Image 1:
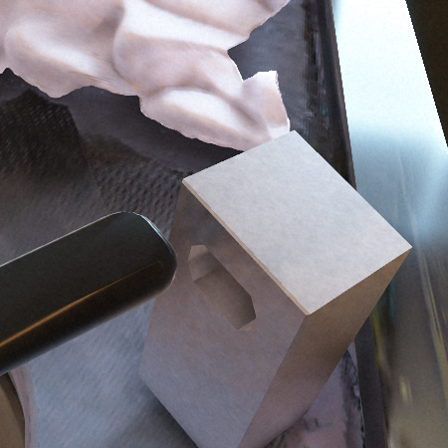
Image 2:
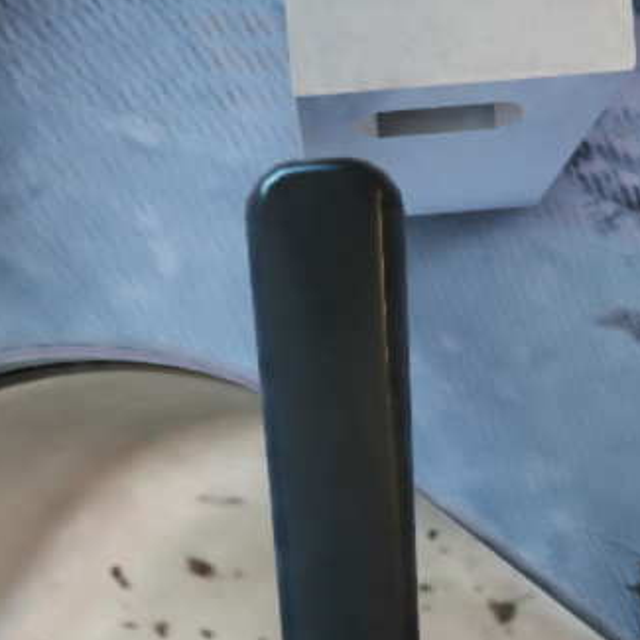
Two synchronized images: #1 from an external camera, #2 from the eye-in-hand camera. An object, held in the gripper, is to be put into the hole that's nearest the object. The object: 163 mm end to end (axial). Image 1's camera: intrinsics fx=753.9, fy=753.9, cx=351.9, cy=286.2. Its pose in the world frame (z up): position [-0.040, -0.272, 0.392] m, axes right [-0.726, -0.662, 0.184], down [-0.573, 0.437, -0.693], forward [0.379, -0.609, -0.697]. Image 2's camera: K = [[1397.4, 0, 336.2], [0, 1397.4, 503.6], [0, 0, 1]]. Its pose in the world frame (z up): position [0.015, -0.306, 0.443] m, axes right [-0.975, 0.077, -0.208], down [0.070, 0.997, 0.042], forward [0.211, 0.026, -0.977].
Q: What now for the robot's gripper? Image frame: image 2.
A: Shift the object 13.8 mm right and 2.6 mm farther from the camera. Then push it straight in.
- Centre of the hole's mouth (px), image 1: [220, 288]
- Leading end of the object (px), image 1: [161, 240]
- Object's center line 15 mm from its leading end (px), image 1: [92, 274]
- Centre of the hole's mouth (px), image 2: [440, 120]
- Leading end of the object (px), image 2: [320, 161]
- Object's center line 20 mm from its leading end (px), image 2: [330, 341]
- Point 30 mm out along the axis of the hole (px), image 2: [460, 386]
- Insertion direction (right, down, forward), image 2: [-0.08, -1.00, -0.03]
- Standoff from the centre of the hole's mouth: 3.9 mm
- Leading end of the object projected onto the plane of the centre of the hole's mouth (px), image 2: [317, 125]
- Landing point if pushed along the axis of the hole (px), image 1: [177, 232]
